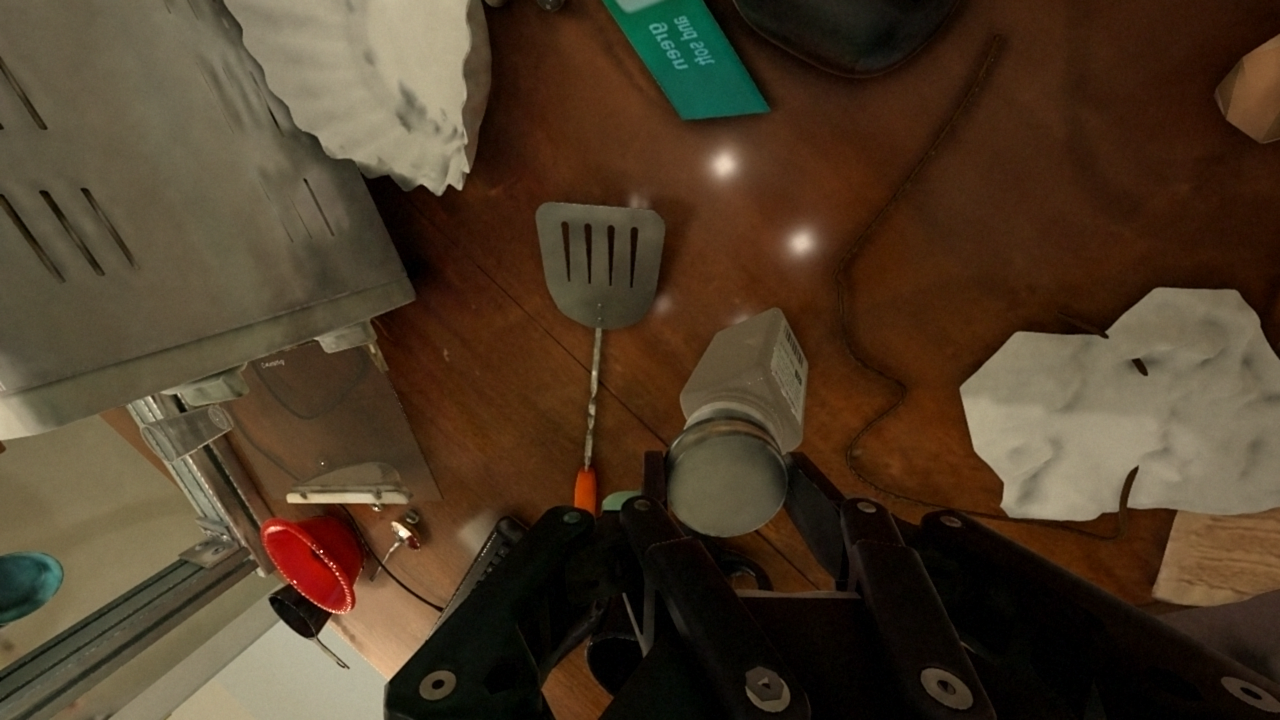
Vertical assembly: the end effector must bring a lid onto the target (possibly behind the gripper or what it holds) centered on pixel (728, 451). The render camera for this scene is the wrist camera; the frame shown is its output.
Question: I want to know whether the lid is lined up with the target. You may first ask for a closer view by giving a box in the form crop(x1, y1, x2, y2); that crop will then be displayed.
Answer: crop(620, 370, 800, 550)
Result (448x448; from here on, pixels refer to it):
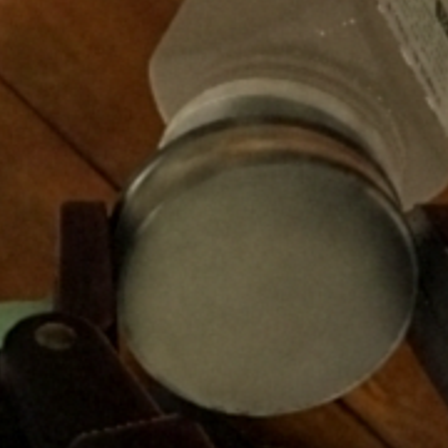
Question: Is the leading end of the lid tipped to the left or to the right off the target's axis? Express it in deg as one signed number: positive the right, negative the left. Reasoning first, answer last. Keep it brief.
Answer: Leading end at (254, 247)
10 mm back along its center line: (266, 287)
If it were straight, that would be at (240, 291)
The difference has a component of 23.6 px to the right
At about 7.39 px/mm, that's 23.6 / 7.39 = 3.2 mm
Its rear end leans asin(3.2 / 10) = 19° that way, so its leading end points to the left
=> -19
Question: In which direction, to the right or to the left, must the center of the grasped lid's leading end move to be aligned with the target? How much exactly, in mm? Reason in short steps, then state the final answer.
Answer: Leading end at (254, 247), target at (270, 202)
Gap along the axis ≈ 11.6 mm
Pushed straight on, it lands at (268, 201)
Its miss has a component of 2.5 px to the left
Scale that way ≈ 6.55 px/mm
Offset = 2.5 / 6.55 = 0.4 mm
=> 0.4 mm right
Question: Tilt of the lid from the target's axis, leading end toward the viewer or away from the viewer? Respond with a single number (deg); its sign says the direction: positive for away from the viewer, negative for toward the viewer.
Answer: 10
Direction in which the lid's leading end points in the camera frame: [0.01, -0.32, 0.95]
